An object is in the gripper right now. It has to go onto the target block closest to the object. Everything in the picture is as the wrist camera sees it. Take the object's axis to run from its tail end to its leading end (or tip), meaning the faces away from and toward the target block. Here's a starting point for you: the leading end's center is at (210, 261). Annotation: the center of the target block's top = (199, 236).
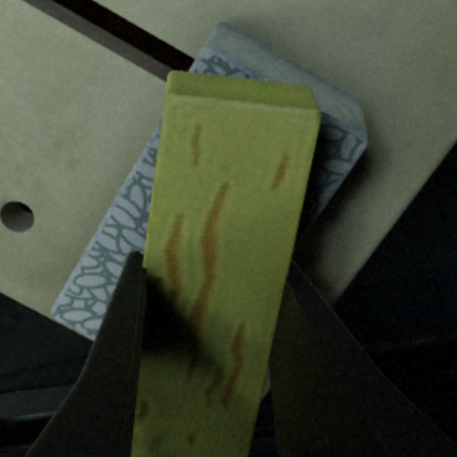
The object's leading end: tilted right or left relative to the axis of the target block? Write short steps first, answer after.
Leading end at (210, 261)
10 mm back along its center line: (211, 297)
If it were straight, that would be at (201, 295)
The difference has a component of 10.2 px right
At about 5.71 px/mm, that's 10.2 / 5.71 = 1.8 mm
Its tail end leans asin(1.8 / 10) = 10° that way, so its leading end points left
=> left
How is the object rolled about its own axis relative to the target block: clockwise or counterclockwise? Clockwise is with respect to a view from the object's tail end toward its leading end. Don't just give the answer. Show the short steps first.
Across its leading end, its midline runs from (143, 256) to (275, 266)
Matched to the target block, that would run from (150, 237) to (267, 285)
So it's rolled about 20° counterclockwise
=> counterclockwise
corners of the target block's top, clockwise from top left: (204, 49), (368, 143), (194, 394), (48, 319)
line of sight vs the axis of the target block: 33 degrees
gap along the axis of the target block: 6.8 mm
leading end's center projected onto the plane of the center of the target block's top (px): (215, 241)
